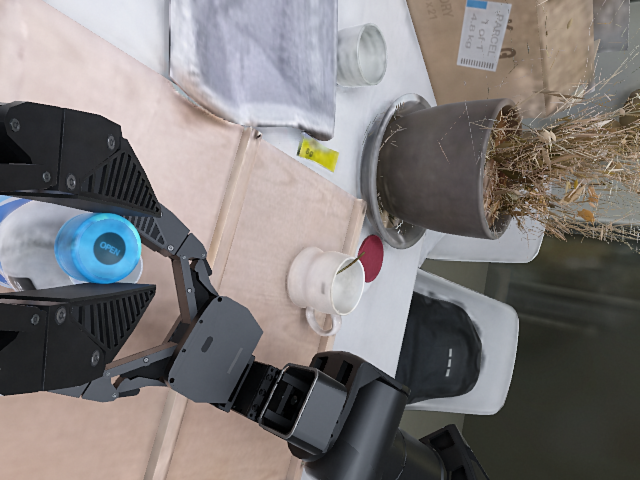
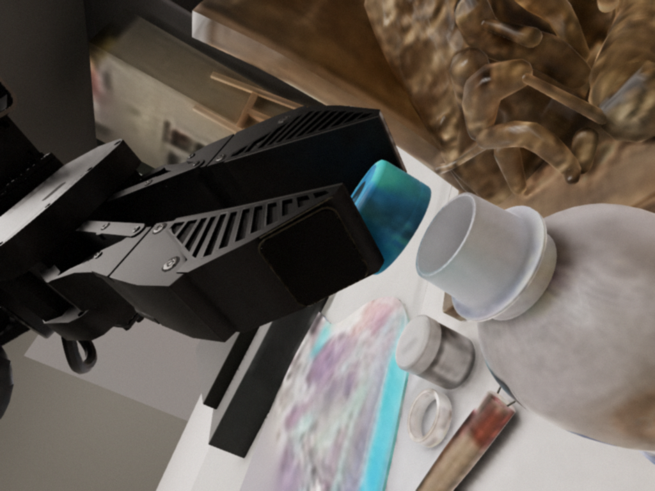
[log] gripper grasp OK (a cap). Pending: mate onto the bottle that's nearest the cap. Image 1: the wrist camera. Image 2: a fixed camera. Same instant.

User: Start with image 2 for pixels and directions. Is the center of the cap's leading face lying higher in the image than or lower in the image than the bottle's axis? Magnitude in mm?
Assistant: lower, 5.0 mm
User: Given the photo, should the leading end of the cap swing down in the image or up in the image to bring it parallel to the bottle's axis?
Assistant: up
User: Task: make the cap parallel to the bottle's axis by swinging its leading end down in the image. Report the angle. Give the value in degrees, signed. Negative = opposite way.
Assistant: -3
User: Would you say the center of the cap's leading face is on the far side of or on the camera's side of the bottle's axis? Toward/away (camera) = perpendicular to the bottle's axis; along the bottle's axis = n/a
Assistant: far side
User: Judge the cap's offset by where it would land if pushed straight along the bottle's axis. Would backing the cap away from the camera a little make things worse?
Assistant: Yes
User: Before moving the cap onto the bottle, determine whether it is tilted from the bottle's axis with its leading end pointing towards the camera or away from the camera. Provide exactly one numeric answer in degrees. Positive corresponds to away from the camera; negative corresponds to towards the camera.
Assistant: -5
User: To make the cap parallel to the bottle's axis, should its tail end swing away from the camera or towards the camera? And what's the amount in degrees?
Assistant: towards, 5°
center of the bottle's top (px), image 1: (119, 268)
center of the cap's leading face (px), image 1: (91, 247)
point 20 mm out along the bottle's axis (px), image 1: (142, 275)
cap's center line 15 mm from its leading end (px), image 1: (107, 248)
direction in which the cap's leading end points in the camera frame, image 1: [-0.79, -0.02, 0.62]
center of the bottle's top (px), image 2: (444, 234)
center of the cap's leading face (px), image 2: (400, 231)
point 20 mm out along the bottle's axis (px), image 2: (378, 198)
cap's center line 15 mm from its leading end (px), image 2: (358, 205)
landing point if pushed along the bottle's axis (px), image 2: (412, 237)
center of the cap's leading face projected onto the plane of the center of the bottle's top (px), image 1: (86, 245)
